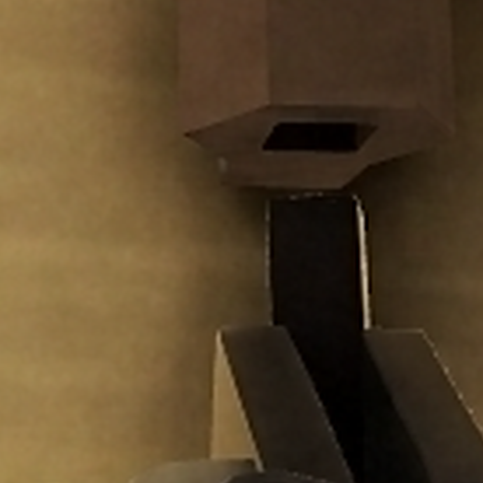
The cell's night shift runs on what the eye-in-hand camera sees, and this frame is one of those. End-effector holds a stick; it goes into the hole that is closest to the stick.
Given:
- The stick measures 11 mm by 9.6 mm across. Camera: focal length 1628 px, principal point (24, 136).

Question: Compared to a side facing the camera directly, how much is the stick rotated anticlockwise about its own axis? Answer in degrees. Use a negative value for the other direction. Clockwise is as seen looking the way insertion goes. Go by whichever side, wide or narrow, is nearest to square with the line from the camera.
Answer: 5

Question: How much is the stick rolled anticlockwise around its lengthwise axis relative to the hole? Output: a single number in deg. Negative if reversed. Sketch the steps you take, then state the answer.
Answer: Across its leading end, its midline runs from (270, 206) to (360, 201)
Matched to the hole, that would run from (270, 203) to (359, 203)
So it's rolled about 16° anticlockwise
Answer: 16

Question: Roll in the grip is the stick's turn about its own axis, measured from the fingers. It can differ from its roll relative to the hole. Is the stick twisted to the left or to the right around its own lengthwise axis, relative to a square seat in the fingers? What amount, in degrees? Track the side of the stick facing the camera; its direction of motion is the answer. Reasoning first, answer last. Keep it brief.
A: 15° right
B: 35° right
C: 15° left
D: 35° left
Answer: Across its leading end, its midline runs from (270, 206) to (360, 201)
Square in the fingers, that would run from (270, 203) to (359, 203)
So it's rolled about 15° to the left
Answer: C

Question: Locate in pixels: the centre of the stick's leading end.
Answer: (315, 203)

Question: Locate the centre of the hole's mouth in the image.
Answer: (318, 137)

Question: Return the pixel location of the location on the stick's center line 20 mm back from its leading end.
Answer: (324, 390)

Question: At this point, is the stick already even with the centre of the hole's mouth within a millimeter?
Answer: no

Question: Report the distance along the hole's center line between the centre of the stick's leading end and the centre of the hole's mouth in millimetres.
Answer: 7.3 mm

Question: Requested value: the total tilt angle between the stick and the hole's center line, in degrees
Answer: 1°
